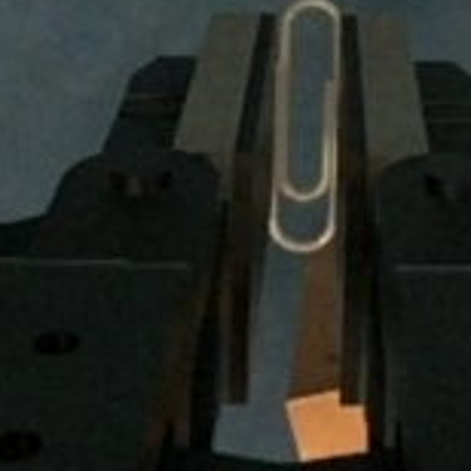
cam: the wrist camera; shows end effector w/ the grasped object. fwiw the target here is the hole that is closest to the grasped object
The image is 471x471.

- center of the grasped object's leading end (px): (301, 251)
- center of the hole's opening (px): (357, 353)
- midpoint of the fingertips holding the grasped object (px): (306, 129)
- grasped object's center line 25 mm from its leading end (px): (308, 30)
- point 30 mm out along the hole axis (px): (291, 109)
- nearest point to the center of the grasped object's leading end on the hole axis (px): (322, 224)
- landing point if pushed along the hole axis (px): (338, 384)
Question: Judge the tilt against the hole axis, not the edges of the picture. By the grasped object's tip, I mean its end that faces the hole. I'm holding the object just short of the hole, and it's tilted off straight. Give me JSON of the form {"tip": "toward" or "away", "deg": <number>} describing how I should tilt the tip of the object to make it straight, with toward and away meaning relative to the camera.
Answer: {"tip": "toward", "deg": 3}
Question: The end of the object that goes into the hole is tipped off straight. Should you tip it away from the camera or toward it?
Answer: toward
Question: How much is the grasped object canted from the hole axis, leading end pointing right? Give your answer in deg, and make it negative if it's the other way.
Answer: -16
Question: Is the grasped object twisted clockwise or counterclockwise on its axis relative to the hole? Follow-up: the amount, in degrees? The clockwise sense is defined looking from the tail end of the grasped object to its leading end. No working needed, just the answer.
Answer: counterclockwise, 3°
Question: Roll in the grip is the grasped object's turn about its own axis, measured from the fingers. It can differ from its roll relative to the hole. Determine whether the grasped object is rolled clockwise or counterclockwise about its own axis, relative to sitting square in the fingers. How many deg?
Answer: 0°
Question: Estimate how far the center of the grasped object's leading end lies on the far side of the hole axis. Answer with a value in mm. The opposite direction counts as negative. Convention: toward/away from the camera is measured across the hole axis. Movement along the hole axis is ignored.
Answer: -4.6
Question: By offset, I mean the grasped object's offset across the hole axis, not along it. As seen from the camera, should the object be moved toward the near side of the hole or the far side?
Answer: far
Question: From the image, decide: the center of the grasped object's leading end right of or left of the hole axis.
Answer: left
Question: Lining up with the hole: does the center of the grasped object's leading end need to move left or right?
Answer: right
